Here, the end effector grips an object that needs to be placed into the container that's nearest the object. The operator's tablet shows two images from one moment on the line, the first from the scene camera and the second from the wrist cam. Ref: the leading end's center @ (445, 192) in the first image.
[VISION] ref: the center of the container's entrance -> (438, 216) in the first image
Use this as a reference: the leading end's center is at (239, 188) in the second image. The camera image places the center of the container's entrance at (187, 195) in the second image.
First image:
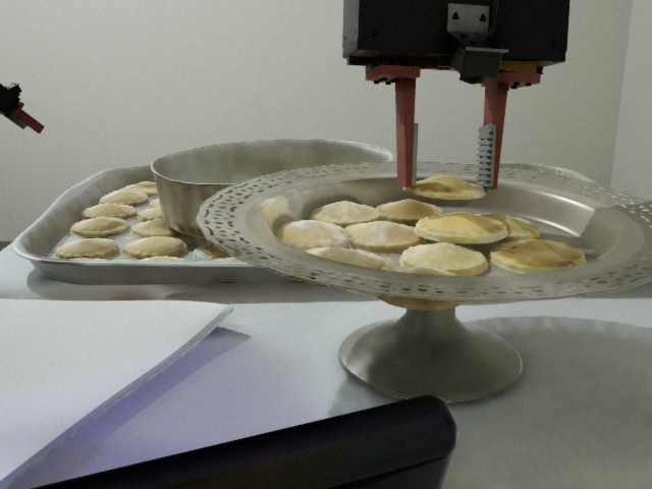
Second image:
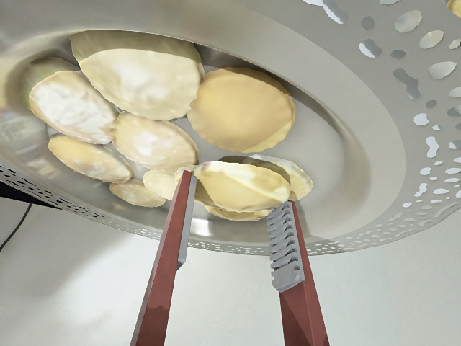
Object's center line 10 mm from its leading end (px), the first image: (446, 177)
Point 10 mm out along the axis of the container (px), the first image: (438, 200)
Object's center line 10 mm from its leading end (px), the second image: (238, 205)
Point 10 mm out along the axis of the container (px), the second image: (184, 209)
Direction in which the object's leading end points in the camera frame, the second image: [0.08, -0.84, 0.53]
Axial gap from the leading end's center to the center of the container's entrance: 4.3 mm
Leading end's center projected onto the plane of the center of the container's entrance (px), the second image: (240, 181)
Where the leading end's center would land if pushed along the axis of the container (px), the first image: (445, 198)
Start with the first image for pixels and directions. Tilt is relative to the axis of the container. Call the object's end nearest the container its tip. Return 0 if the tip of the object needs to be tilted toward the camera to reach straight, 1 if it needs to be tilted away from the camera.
1
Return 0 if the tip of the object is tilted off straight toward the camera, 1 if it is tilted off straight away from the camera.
0
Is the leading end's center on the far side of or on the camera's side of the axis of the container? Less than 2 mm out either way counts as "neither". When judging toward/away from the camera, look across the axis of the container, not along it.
Far side
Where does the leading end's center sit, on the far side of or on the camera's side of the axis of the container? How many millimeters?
Far side, 45.7 mm
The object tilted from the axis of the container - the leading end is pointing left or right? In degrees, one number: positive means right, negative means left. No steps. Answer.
-2
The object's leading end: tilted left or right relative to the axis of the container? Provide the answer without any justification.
Left
